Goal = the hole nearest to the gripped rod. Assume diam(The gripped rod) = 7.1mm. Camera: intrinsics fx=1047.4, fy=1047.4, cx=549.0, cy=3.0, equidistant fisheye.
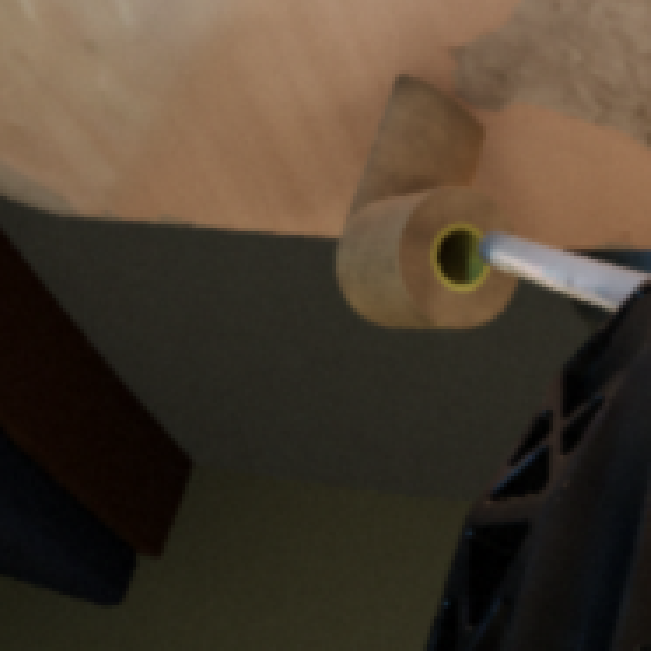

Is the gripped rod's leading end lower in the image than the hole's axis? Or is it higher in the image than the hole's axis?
Higher
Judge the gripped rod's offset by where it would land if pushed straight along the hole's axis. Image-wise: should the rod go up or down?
Down
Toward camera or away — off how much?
6.2 mm away from the camera.
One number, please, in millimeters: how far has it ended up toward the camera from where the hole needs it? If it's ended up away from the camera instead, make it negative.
-6.2 mm
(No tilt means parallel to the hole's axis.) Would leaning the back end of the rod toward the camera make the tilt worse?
Yes
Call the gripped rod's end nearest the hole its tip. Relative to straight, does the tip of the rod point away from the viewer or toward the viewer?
away
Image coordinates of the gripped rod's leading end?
[495, 248]
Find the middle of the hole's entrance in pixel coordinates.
[462, 256]
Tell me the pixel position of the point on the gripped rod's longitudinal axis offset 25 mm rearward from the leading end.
[547, 266]
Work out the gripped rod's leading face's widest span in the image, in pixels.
36
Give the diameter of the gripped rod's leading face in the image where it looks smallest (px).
33
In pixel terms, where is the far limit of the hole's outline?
[486, 254]
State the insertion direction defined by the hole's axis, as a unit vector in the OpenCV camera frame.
[-0.57, 0.25, 0.78]
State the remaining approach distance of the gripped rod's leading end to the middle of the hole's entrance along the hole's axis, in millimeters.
2.6 mm
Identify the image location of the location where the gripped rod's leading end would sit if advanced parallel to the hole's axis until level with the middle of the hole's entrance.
[488, 249]
